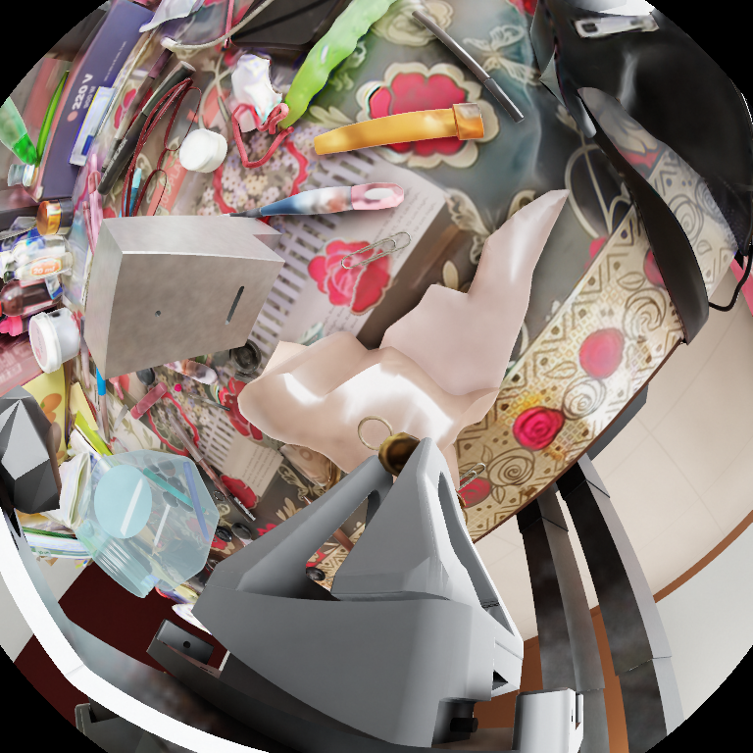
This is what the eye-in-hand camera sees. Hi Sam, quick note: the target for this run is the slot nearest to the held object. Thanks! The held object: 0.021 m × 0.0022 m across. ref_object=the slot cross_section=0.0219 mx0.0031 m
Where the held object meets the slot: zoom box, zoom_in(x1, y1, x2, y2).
zoom_in(180, 270, 540, 630)
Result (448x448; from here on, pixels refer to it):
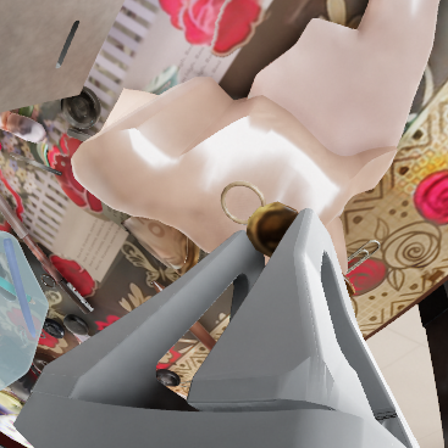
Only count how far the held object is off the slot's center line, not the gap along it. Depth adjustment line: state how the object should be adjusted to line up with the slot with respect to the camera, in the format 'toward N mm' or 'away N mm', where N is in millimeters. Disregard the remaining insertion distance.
toward 1.8 mm
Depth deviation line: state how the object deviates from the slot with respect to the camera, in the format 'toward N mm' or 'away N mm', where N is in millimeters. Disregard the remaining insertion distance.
away 1.8 mm
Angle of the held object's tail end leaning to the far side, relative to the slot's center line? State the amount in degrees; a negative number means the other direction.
4
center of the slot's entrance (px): (67, 44)
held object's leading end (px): (224, 187)
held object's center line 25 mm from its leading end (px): (284, 238)
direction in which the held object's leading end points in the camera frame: [-0.76, -0.65, 0.09]
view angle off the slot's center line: 53°
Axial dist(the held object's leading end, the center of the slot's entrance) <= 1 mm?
no
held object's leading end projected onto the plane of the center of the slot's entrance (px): (72, 43)
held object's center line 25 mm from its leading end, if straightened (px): (283, 240)
